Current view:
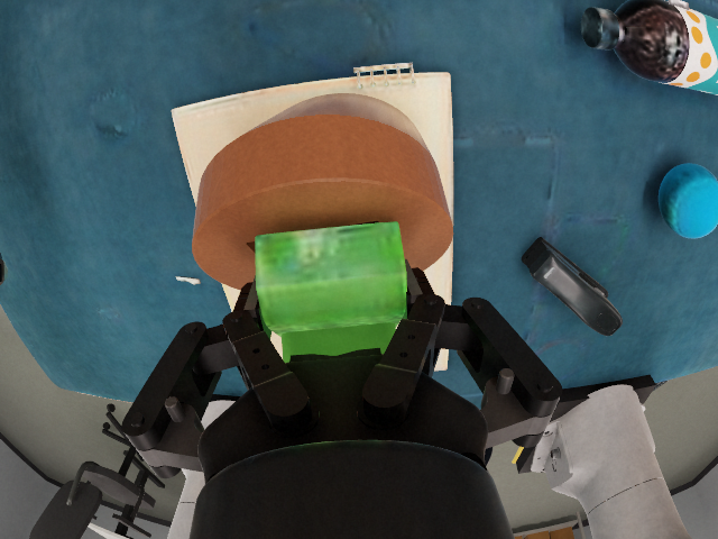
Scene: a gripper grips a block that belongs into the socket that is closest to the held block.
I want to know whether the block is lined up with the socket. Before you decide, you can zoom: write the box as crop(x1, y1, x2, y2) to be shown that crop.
crop(140, 120, 420, 400)
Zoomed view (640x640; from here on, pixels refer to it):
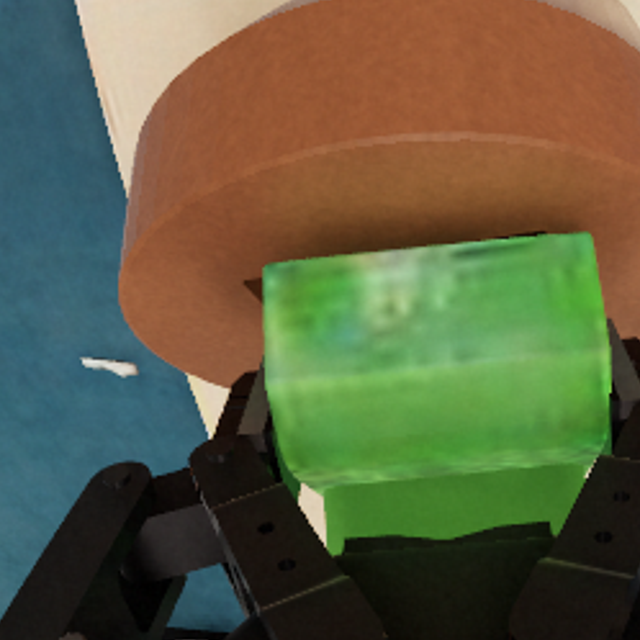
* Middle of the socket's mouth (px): (421, 315)
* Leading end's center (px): (435, 303)
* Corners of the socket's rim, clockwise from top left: (240, 281), (546, 229), (565, 343), (332, 378)
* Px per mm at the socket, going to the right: 4.3
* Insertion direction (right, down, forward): [-0.11, -0.92, 0.38]
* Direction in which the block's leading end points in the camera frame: [-0.11, -0.94, 0.31]
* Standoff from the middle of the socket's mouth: 3 mm
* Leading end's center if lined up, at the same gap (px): (421, 327)
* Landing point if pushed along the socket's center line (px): (434, 291)
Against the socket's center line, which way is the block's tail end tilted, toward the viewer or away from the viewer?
Away
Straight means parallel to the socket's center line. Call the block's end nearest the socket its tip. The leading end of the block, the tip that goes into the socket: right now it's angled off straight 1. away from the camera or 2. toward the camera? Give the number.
2
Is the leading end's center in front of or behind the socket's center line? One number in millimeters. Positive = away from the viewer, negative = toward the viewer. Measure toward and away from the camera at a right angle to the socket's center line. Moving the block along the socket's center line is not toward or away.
-13
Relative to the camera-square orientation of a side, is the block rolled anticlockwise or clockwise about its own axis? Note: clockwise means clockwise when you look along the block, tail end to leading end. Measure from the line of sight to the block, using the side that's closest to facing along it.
Anticlockwise
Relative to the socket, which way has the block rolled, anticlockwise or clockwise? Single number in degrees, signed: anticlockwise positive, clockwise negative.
-8
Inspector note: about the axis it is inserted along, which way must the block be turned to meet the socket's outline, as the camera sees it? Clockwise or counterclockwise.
counterclockwise
